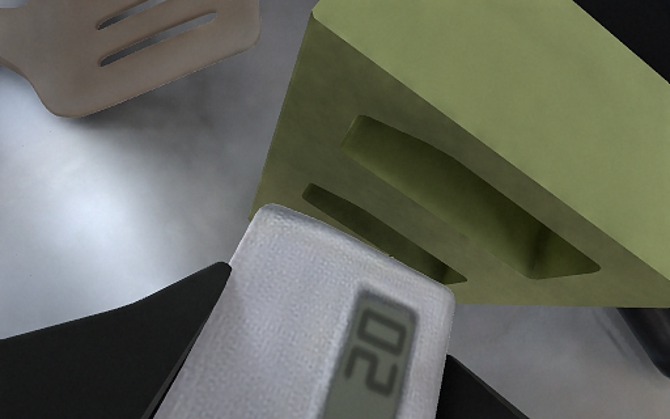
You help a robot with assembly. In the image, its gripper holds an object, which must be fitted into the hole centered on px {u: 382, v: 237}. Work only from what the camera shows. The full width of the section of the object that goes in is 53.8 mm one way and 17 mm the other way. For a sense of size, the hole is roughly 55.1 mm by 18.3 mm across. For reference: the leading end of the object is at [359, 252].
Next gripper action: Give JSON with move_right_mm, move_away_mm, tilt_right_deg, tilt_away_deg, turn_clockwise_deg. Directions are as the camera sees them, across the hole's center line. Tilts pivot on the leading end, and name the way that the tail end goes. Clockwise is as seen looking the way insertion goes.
{"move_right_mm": 3.9, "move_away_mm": 12.5, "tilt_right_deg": -7, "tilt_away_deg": 4, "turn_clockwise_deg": -1}
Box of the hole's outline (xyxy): [301, 182, 464, 285]
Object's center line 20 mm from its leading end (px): [332, 331]
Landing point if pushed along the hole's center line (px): [377, 215]
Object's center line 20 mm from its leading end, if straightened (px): [321, 327]
